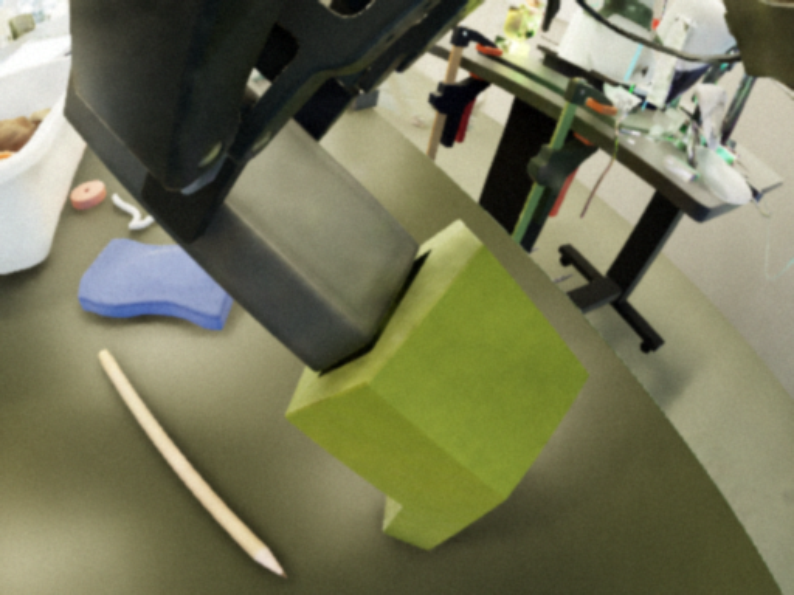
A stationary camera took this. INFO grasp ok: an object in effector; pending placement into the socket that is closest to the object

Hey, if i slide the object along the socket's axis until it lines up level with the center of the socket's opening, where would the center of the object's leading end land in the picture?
(377, 312)
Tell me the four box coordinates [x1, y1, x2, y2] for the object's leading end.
[316, 247, 424, 376]
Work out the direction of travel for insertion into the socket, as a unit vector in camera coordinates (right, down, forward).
[0.69, 0.69, 0.23]
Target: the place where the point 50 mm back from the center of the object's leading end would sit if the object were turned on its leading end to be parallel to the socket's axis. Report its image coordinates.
(264, 200)
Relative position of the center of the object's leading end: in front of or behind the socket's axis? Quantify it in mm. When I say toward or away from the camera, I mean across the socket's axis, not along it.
Hard to tell from this view: probably between 10.0 mm in front and 0.0 mm. A closer look or another angle would help.
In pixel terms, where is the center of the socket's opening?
(376, 310)
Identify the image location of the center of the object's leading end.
(373, 308)
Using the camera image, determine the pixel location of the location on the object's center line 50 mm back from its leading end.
(262, 201)
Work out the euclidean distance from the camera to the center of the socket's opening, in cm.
13.7 cm
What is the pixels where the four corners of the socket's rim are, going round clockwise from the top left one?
(380, 283), (433, 246), (372, 351), (315, 379)
